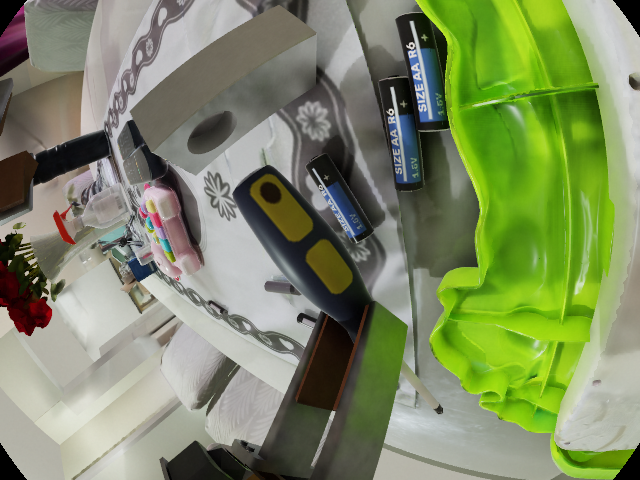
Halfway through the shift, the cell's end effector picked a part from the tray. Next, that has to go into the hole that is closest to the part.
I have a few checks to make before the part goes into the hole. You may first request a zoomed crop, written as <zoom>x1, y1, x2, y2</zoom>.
<zoom>150, 80, 480, 410</zoom>
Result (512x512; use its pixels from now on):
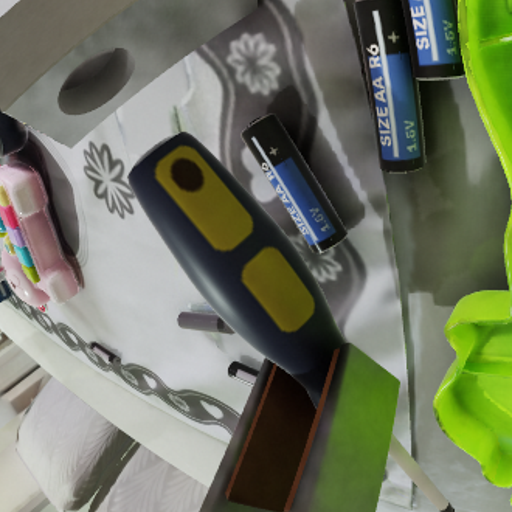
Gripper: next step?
Swing the part's rear end 13° nearer to the camera, pivoting on its leading end. Shift the part 1 mm to the left and 7 mm nearer to the camera. Then slide it straight in.
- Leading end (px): (152, 150)
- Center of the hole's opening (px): (97, 83)
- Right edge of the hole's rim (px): (134, 55)
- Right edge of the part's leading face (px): (182, 127)
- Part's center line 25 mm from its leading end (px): (208, 221)
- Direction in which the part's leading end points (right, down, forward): [-0.60, -0.77, -0.24]
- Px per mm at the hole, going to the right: 3.7
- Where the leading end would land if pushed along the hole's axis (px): (107, 90)
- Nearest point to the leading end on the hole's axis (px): (144, 145)
